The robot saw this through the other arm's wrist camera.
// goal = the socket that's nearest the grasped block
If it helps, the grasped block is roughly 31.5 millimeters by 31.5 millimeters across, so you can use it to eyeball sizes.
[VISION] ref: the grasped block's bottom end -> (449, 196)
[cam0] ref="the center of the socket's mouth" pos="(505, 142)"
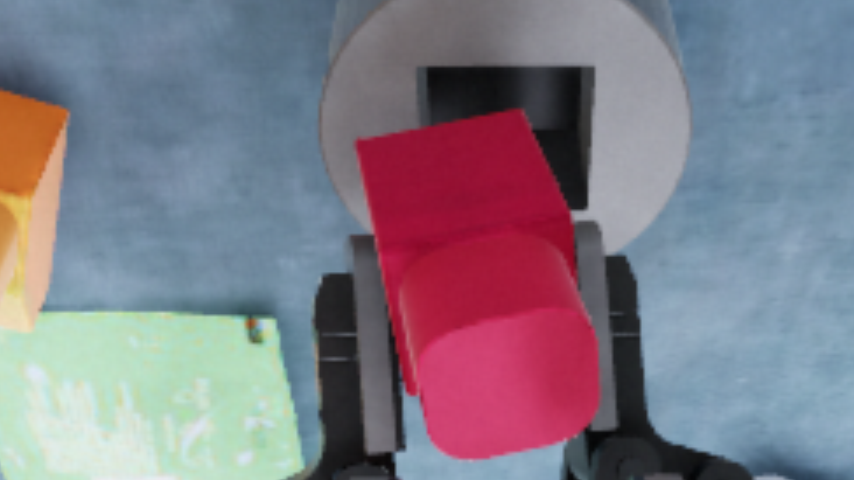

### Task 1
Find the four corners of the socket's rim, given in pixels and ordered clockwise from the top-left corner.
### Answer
(415, 66), (595, 65), (587, 211), (424, 212)
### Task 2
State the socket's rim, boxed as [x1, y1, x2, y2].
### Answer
[415, 65, 595, 212]
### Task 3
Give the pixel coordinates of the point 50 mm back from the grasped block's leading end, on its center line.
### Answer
(501, 357)
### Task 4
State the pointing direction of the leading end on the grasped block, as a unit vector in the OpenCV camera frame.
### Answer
[-0.21, -0.63, 0.74]
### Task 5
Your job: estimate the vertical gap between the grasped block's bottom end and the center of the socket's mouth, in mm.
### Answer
19 mm
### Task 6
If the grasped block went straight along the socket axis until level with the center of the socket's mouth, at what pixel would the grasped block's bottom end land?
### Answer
(451, 141)
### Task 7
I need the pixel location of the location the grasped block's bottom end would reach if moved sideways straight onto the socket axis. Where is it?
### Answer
(507, 198)
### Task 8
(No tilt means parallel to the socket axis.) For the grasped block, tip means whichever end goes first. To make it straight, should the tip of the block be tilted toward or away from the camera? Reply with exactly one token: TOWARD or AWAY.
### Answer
TOWARD
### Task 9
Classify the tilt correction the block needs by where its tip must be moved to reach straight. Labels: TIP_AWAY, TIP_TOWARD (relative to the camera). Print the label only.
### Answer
TIP_TOWARD
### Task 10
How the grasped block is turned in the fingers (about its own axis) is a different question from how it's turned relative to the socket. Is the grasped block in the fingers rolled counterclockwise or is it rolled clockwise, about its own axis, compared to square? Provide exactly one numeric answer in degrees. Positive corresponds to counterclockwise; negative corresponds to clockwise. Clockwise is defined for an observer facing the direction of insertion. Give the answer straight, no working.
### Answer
8.7
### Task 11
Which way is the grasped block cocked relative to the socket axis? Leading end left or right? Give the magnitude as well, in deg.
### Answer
left, 10.8 degrees
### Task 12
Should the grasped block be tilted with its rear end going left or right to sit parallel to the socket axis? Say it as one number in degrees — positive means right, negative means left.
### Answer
-10.8
